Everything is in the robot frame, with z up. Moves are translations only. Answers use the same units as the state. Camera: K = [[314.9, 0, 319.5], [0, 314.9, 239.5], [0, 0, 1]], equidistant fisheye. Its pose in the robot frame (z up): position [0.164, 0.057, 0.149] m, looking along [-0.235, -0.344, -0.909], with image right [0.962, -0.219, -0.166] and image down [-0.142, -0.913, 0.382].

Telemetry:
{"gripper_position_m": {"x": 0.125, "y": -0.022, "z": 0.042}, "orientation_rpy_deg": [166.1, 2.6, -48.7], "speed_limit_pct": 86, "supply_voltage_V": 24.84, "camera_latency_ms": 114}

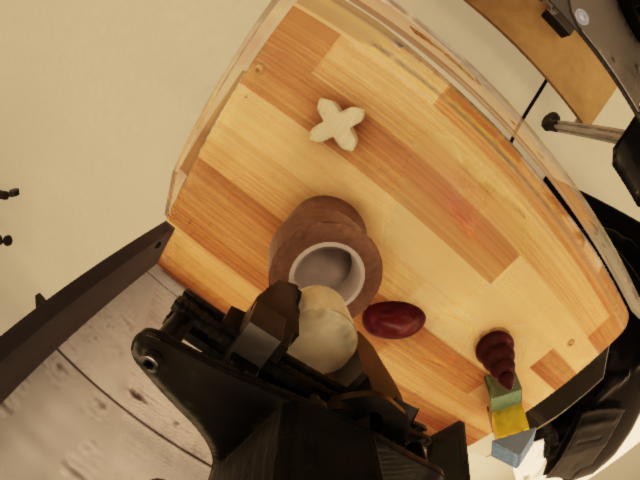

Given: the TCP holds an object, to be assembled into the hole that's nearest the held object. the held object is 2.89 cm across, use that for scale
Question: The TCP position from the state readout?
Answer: {"x": 0.125, "y": -0.022, "z": 0.042}
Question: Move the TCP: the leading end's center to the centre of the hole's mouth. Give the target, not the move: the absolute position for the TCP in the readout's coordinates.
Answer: {"x": 0.129, "y": -0.014, "z": 0.023}
